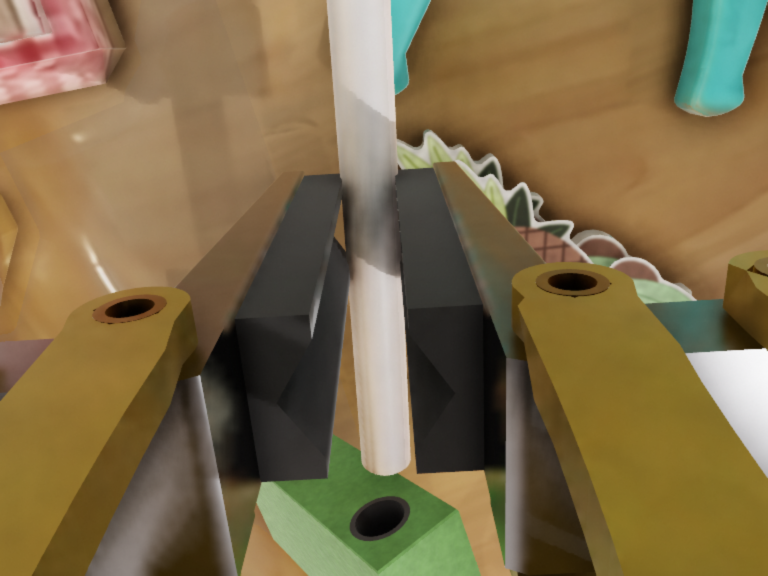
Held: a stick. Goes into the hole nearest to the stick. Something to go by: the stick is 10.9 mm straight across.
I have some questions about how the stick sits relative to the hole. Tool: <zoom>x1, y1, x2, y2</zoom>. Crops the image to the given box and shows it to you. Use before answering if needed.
<zoom>170, 216, 530, 576</zoom>
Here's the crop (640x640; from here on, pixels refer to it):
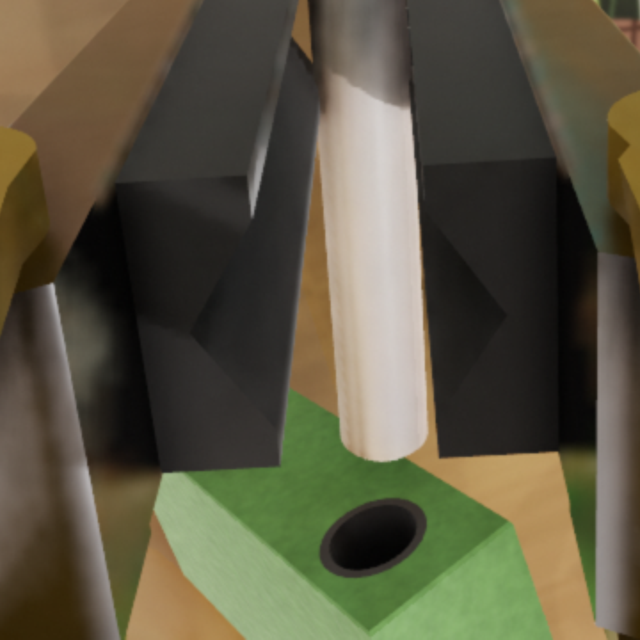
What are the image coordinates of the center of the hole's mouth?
(372, 536)
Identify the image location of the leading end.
(384, 437)
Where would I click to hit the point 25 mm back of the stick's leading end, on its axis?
(373, 261)
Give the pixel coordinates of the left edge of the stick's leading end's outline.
(342, 445)
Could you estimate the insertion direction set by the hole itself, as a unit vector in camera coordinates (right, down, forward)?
[0.31, 0.90, 0.32]
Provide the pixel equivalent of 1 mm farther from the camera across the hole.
4.9
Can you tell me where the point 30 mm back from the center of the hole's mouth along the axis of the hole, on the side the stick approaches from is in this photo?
(294, 338)
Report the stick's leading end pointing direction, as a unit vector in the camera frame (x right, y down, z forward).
[0.05, 0.93, 0.36]
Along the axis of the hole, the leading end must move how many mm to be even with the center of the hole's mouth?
12 mm
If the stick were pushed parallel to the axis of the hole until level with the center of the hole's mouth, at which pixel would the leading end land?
(411, 510)
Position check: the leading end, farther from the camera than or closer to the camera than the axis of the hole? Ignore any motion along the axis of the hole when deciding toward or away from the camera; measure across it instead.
farther
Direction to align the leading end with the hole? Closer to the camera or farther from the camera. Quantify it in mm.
2 mm closer
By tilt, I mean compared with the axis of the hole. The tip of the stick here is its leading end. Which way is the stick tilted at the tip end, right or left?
Left
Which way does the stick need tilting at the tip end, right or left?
Right
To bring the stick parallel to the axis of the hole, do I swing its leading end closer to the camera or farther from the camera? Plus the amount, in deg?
5° closer
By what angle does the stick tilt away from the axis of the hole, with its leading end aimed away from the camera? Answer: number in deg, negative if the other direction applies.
5
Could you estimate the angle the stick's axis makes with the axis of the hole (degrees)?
15
